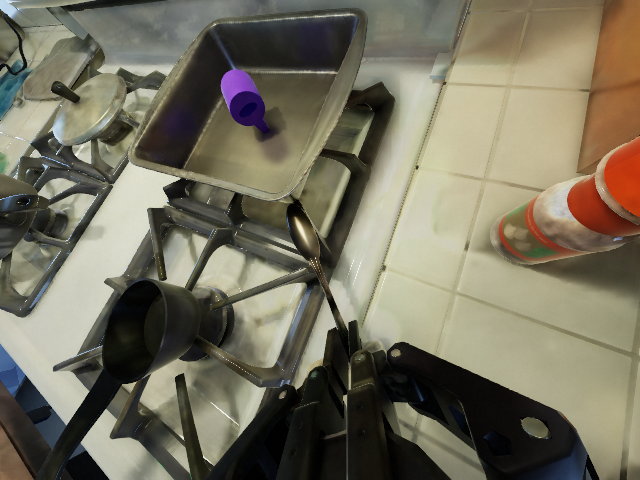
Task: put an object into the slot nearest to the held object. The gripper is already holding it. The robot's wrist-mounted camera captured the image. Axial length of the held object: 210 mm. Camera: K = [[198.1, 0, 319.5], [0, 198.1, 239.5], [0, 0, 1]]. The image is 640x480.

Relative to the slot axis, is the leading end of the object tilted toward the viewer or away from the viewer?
Toward
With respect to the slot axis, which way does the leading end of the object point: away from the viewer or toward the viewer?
Toward
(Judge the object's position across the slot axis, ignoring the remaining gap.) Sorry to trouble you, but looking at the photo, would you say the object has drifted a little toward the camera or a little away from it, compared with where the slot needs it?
away
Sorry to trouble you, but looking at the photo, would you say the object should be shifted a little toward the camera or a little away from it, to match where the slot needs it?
toward
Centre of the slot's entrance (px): [248, 109]
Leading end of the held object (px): [290, 204]
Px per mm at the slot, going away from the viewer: 1.0
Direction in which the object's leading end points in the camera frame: [-0.40, -0.87, 0.29]
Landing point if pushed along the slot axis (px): [252, 119]
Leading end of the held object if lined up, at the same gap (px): [287, 197]
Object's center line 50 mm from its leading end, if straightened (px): [311, 251]
